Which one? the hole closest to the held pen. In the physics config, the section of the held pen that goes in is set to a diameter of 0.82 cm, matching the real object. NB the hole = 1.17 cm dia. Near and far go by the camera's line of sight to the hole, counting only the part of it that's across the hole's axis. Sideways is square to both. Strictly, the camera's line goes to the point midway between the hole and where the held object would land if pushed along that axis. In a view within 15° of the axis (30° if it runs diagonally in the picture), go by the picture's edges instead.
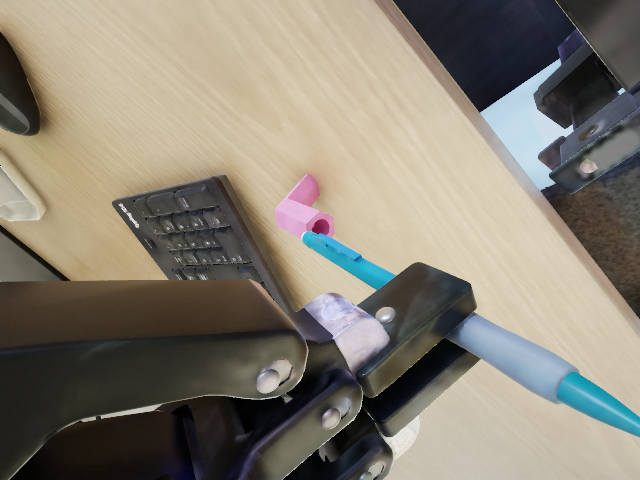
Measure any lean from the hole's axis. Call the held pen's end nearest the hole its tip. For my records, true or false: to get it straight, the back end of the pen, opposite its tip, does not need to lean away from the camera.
False

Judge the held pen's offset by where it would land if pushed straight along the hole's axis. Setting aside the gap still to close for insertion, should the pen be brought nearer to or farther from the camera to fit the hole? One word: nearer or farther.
farther

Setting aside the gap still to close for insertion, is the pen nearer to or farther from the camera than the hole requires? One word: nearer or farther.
nearer

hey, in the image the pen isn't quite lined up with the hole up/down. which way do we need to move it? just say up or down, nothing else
up

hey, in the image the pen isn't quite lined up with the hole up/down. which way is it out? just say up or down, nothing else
down
